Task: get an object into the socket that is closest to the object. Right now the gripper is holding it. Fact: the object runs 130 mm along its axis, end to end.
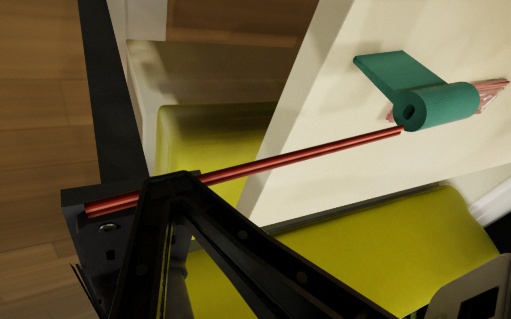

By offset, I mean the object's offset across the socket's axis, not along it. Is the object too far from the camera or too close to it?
Too close to the camera, by 2.3 mm.

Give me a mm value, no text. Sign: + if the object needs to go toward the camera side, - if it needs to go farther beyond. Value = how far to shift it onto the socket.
-2.3

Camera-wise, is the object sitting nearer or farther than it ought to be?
nearer

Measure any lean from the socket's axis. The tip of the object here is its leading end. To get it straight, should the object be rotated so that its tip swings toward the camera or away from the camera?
Toward the camera

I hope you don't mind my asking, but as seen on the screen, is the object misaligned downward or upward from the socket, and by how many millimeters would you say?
Downward, 7.3 mm
